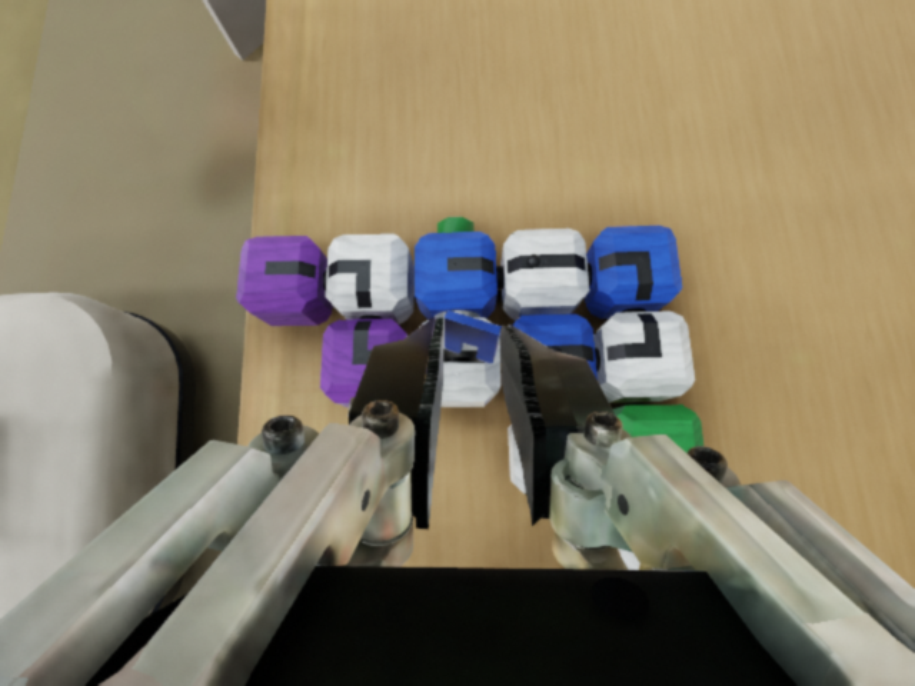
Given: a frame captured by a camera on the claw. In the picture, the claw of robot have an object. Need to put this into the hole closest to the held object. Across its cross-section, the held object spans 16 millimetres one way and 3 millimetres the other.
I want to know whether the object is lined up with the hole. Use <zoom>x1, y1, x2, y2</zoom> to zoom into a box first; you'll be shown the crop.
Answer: <zoom>370, 280, 520, 430</zoom>
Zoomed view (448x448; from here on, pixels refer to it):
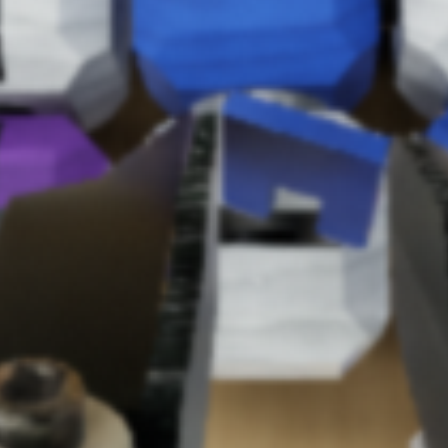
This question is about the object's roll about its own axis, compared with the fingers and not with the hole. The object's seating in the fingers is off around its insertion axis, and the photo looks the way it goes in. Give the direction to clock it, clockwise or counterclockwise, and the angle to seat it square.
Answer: counterclockwise, 18°
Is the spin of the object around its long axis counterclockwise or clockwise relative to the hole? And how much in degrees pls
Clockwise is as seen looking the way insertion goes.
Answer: clockwise, 19 degrees
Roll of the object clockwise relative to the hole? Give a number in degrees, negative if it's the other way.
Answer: 19
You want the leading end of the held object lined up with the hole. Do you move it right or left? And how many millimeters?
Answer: left, 4.2 mm
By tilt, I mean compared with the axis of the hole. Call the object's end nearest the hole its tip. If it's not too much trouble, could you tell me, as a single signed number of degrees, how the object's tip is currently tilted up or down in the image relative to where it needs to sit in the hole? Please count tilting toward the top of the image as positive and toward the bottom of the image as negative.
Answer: -13°
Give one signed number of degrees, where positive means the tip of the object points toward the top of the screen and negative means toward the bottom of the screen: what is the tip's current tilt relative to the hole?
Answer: -13
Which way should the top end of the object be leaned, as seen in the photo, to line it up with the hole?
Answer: Left
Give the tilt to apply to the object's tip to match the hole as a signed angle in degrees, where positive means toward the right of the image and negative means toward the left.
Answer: +3°
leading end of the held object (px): (296, 225)
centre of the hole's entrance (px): (257, 226)
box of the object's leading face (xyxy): [226, 196, 366, 255]
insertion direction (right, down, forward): [0.03, 0.22, 0.97]
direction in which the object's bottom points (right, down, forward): [-0.02, 0.44, 0.90]
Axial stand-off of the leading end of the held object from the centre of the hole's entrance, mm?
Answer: Unclear when looking along the axis: about 0 to 12 mm. A look from the side would help.
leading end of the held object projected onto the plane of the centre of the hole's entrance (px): (296, 232)
